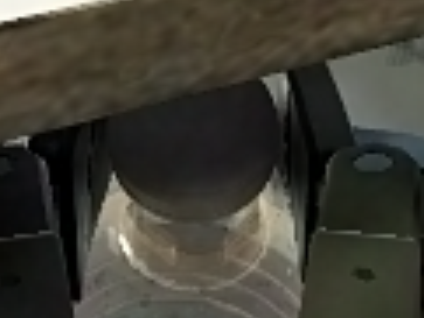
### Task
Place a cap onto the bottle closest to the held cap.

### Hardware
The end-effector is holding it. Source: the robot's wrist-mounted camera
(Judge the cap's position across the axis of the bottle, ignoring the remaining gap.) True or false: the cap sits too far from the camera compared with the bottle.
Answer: True
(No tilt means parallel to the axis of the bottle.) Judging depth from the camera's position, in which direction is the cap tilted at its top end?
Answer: Toward the camera's position
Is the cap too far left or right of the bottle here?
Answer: left
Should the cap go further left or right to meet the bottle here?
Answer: right
